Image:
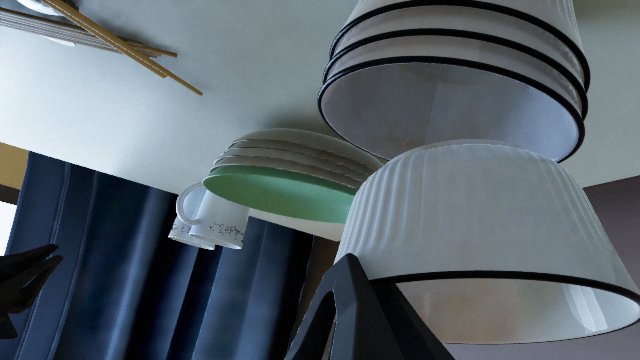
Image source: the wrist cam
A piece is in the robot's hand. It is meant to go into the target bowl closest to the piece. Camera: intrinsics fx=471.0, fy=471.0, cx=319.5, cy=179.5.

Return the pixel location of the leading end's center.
(458, 183)
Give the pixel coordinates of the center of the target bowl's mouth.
(439, 130)
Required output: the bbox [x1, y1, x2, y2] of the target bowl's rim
[323, 64, 575, 175]
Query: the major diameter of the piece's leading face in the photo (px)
176
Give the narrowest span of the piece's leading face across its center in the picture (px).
77
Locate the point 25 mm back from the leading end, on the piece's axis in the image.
(462, 237)
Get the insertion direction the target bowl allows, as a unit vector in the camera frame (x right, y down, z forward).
[0.24, -0.93, 0.27]
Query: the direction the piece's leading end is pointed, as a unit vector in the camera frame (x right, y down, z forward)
[0.06, -0.89, 0.46]
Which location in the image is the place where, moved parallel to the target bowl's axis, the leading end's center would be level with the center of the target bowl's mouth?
(466, 136)
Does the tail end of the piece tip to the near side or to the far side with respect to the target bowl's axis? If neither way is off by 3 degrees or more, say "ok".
Near side
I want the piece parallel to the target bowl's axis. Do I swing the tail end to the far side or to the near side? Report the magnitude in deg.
9 degrees to the far side
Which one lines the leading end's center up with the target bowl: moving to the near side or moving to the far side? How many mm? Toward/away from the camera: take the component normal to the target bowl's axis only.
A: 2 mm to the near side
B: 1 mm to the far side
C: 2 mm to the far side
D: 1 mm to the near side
A
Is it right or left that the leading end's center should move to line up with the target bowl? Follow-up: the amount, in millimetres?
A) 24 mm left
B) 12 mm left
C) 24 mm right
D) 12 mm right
B
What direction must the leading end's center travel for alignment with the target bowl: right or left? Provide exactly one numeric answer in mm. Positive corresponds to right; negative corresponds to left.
-12
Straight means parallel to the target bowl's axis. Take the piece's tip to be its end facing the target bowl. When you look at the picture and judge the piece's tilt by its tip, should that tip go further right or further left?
The tip should go further right.
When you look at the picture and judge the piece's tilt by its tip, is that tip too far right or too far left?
The tip is too far left.
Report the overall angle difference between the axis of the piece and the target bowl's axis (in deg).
15
